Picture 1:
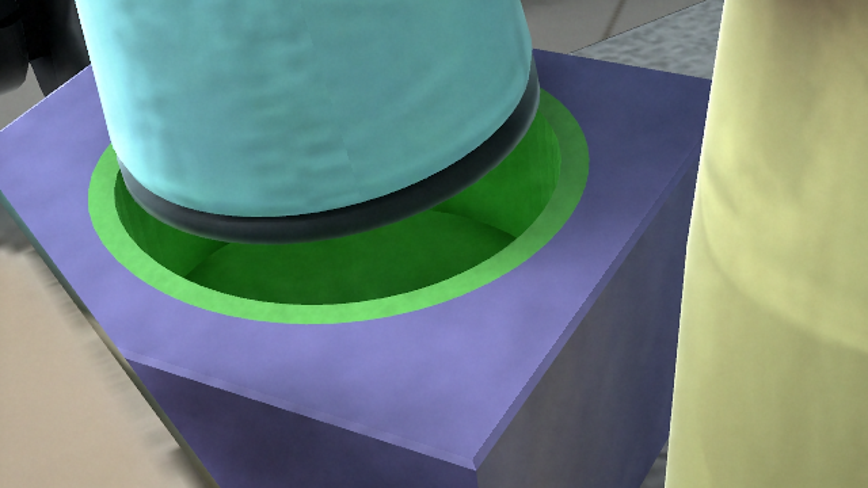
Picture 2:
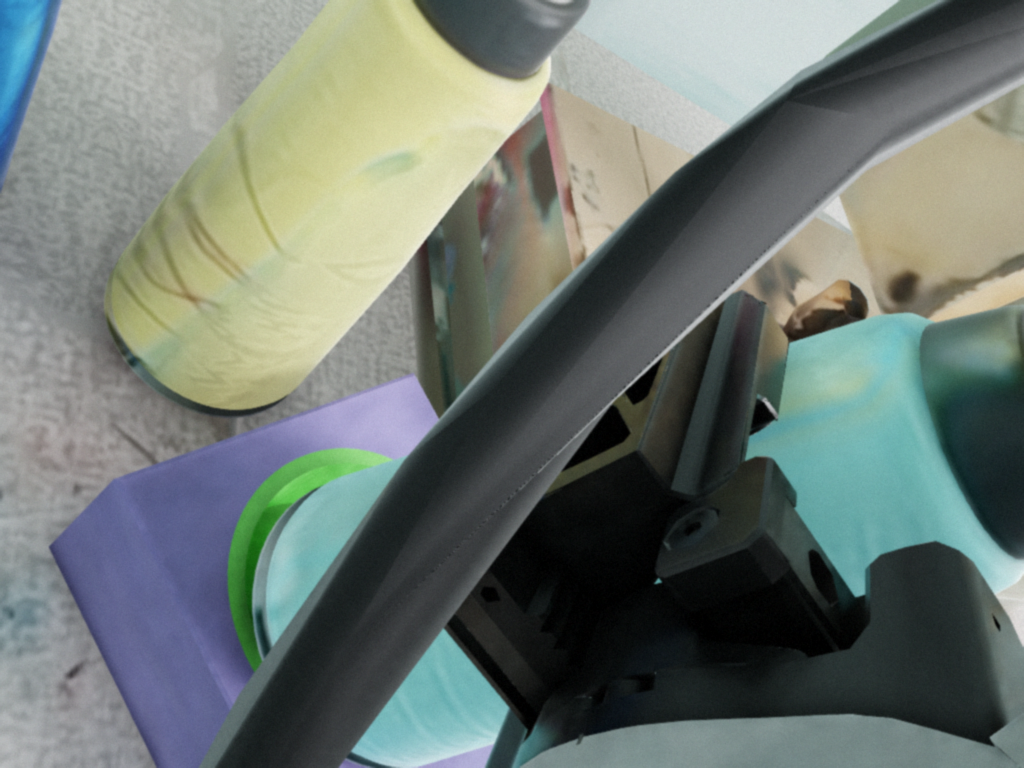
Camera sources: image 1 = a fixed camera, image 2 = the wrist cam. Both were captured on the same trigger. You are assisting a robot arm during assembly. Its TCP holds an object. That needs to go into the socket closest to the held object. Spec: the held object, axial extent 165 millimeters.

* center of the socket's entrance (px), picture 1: [332, 168]
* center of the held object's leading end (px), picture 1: [324, 123]
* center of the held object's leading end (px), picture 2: [376, 618]
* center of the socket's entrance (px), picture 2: [376, 596]
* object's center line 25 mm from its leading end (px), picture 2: [439, 599]
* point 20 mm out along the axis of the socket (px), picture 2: [418, 574]
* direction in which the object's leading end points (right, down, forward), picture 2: [-0.70, 0.34, 0.63]
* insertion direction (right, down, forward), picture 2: [-0.63, 0.43, 0.65]
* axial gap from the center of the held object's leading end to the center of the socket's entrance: 4.1 mm
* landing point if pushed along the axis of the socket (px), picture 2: [367, 622]
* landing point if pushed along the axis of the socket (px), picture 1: [327, 144]
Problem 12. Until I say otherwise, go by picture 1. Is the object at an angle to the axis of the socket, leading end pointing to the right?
yes
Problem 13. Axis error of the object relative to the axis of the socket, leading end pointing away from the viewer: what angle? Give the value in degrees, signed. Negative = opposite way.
-2
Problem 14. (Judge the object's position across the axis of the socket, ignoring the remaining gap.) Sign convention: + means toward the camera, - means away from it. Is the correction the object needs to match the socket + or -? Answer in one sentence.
The correction is +.
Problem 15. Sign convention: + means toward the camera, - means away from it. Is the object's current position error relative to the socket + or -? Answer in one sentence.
The error is -.
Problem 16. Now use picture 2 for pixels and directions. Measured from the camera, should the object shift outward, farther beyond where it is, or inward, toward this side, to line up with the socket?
Outward
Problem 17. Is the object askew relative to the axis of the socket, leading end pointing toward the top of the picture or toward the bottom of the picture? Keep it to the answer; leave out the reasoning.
up
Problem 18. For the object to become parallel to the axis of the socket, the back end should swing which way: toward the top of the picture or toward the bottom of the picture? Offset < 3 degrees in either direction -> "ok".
up
